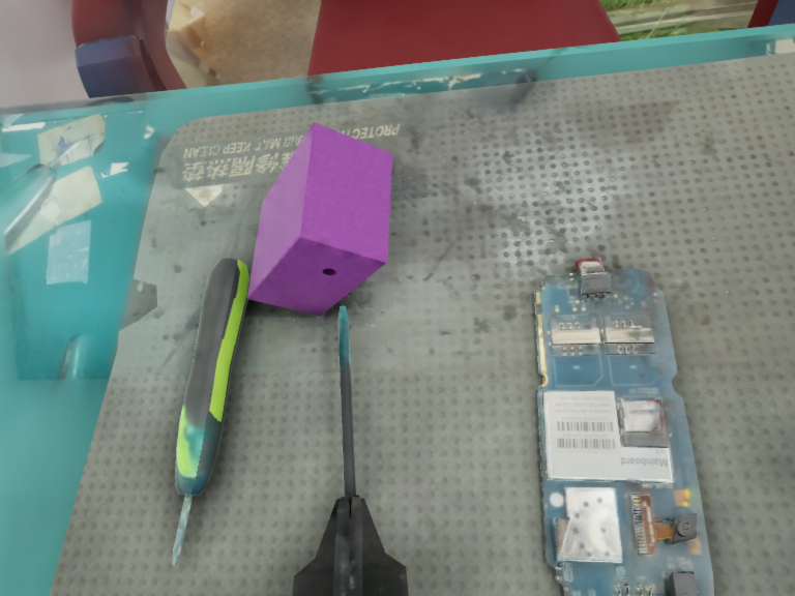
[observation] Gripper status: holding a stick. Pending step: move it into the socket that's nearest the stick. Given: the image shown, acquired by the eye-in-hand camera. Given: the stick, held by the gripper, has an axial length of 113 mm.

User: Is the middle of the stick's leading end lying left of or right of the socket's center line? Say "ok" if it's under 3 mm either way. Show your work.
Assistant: Leading end at [342, 306], socket at [329, 271]
Gap along the axis ≈ 10.6 mm
Pushed straight in, it lands at [344, 279]
Its miss has a component of 16.1 px right
Scale that way ≈ 2.89 px/mm
Offset = 16.1 / 2.89 = 5.6 mm
Final answer: right
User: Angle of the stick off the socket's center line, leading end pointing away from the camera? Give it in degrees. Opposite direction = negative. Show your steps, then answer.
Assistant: Leading end at [342, 306]
50 mm back along its center line: [348, 456]
If it were straight, that would be at [330, 455]
The difference has a component of 2.2 px farther from the camera
At about 0.5 px/mm, that's 2.2 / 0.5 = 4.4 mm
Its tail end leans asin(4.4 / 50) = 5° that way, so its leading end points closer to the camera
Final answer: -5
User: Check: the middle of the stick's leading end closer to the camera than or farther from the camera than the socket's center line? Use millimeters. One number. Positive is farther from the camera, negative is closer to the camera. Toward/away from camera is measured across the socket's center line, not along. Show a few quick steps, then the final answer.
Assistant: Leading end at [342, 306], socket at [329, 271]
Gap along the axis ≈ 10.6 mm
Pushed straight in, it lands at [344, 279]
Its miss has a component of 5.8 px farther from the camera
Scale that way ≈ 1.27 px/mm
Offset = 5.8 / 1.27 = 4.6 mm
Final answer: 4.6
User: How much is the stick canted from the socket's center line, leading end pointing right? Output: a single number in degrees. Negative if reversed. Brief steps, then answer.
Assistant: Leading end at [342, 306]
50 mm back along its center line: [348, 456]
If it were straight, that would be at [330, 455]
The difference has a component of 18.4 px right
At about 3.21 px/mm, that's 18.4 / 3.21 = 5.7 mm
Its tail end leans asin(5.7 / 50) = 7° that way, so its leading end points left
Final answer: -7
